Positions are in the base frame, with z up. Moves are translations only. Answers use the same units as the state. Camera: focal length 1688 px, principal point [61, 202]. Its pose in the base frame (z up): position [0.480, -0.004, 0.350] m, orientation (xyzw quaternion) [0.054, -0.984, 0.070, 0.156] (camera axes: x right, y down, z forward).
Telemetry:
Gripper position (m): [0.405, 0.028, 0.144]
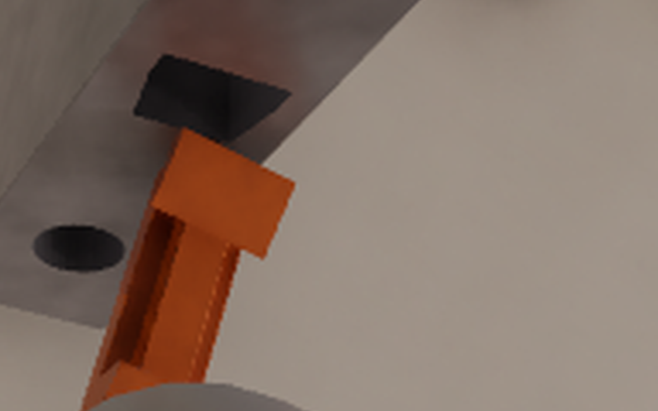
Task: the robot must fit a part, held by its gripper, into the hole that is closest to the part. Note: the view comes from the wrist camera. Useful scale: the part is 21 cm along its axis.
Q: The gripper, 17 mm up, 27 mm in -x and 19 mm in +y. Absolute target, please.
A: [0.378, 0.047, 0.161]
